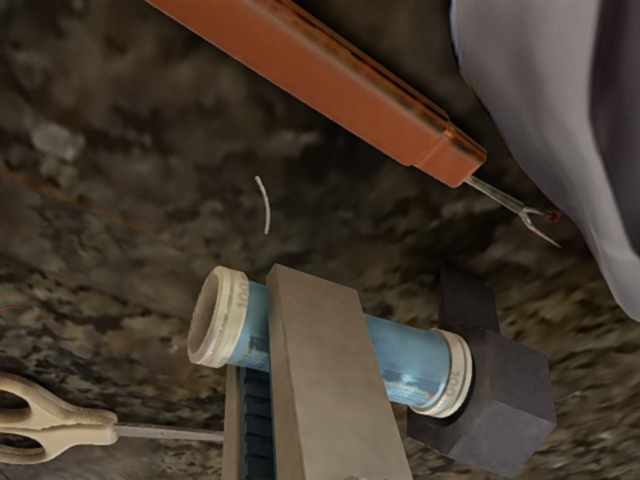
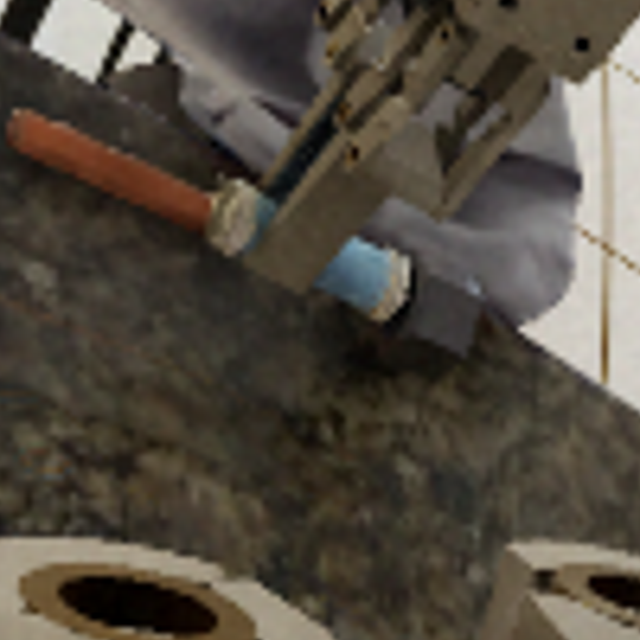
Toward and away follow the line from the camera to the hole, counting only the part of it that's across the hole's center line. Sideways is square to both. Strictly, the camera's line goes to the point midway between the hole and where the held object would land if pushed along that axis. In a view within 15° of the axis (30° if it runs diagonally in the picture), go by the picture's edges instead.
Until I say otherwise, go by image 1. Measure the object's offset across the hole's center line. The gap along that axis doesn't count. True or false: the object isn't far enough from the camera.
True
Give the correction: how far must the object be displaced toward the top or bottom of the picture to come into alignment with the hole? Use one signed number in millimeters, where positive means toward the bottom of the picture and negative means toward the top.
+2 mm
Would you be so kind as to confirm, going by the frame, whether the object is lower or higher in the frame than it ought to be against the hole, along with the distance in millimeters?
Higher, 2 mm
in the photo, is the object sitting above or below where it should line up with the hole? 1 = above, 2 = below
1
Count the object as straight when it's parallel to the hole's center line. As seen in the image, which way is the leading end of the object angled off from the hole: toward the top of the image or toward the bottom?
top
